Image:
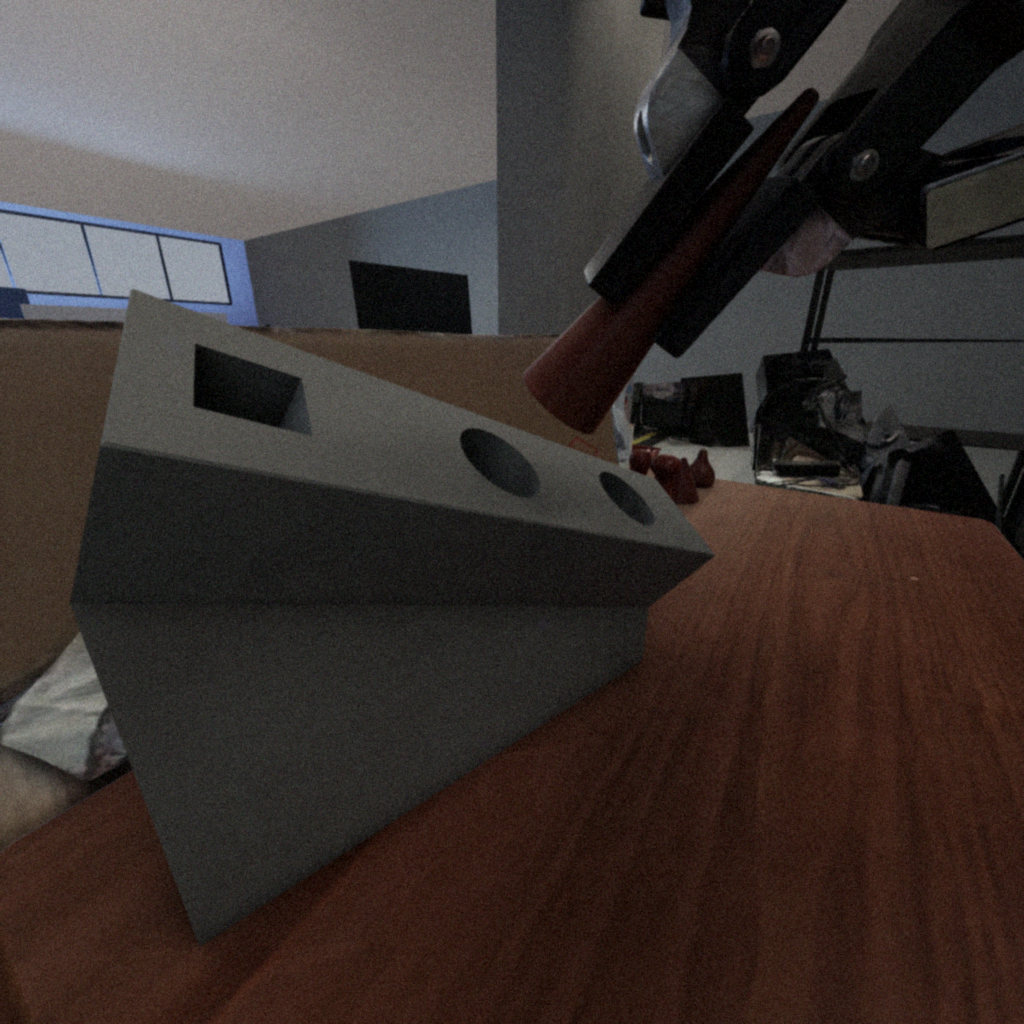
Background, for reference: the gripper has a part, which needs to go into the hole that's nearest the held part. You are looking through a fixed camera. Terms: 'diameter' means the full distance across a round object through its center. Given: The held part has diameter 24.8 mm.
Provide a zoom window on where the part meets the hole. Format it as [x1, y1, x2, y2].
[394, 10, 1024, 640]
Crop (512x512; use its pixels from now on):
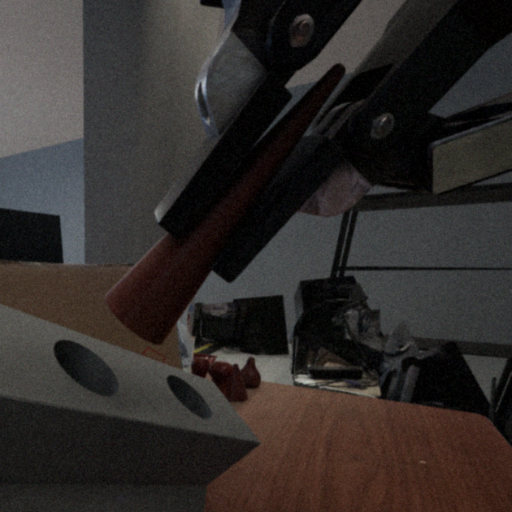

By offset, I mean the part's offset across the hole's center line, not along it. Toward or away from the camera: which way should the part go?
Away from the camera
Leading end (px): (134, 318)
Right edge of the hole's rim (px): (117, 391)
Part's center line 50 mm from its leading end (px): (253, 173)
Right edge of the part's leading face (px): (163, 342)
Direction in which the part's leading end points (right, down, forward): [-0.58, 0.65, 0.50]
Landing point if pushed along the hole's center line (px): (88, 375)
